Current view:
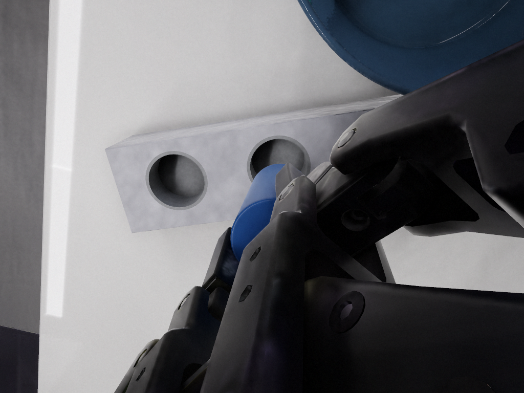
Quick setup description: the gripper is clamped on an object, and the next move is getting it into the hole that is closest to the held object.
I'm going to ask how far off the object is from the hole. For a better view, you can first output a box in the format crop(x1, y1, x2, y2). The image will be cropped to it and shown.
crop(230, 120, 350, 240)
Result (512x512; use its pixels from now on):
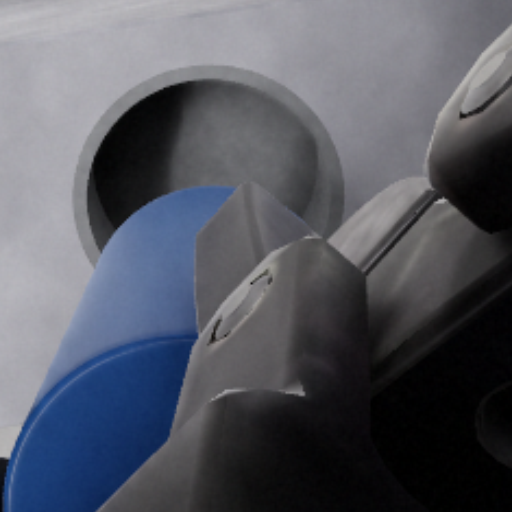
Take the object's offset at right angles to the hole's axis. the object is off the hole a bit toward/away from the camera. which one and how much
away, 6.9 mm
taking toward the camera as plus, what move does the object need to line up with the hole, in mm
+6.9 mm
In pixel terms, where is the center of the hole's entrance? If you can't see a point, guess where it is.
[208, 200]
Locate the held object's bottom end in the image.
[214, 308]
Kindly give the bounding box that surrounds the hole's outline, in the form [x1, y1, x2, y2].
[87, 80, 329, 314]
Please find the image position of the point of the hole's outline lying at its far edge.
[217, 314]
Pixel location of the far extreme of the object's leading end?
[223, 426]
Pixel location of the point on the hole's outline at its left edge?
[87, 211]
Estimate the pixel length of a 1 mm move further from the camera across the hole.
7.4
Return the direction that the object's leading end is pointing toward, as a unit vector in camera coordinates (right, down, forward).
[0.08, -0.28, 0.96]
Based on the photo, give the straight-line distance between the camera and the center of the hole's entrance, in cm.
18.9 cm
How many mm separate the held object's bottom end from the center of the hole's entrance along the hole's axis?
21.7 mm
